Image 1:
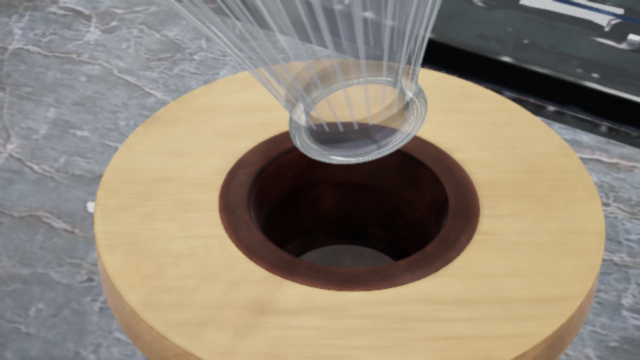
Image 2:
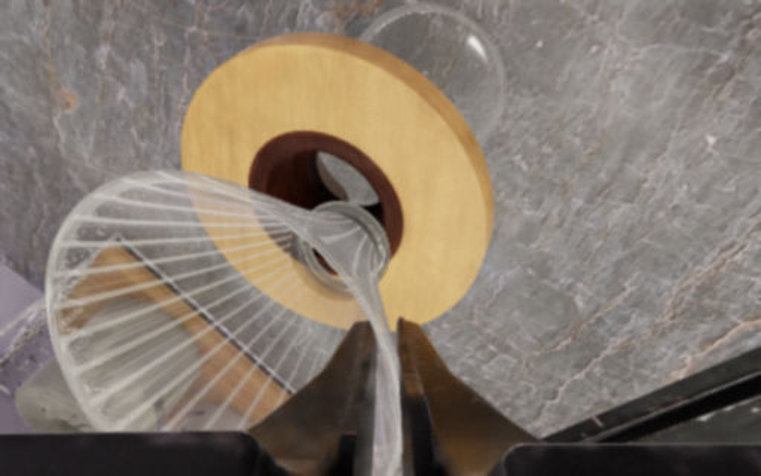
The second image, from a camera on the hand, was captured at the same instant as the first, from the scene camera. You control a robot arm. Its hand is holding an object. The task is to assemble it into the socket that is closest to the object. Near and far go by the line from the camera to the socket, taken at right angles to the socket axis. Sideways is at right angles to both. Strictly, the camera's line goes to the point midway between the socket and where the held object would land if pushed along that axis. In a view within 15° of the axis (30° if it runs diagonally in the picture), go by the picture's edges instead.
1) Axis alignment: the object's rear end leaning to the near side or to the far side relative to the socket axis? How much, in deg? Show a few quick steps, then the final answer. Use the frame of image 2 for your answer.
If it were straight, the object would be seen about 44° from end-on
It's seen about 33° from end-on
Its rear end leans 44 - 33 = 11° to the near side, so its leading end points to the far side
Final answer: near side, 11 deg

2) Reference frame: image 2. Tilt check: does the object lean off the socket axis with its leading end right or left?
right
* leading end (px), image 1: [358, 119]
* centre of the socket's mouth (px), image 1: [349, 199]
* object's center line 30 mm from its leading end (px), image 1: [332, 17]
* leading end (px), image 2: [345, 246]
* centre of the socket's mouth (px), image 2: [322, 209]
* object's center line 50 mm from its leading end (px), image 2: [271, 314]
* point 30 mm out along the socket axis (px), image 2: [284, 257]
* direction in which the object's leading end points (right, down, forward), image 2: [0.35, -0.36, 0.86]
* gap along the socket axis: 12.9 mm
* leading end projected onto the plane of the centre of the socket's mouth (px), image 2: [359, 226]
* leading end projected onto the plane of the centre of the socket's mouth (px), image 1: [356, 161]

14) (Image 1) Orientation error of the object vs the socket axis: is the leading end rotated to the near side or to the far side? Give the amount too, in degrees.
far side, 3 deg

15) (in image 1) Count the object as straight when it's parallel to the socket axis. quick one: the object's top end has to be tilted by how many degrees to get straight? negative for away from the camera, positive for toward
-3°
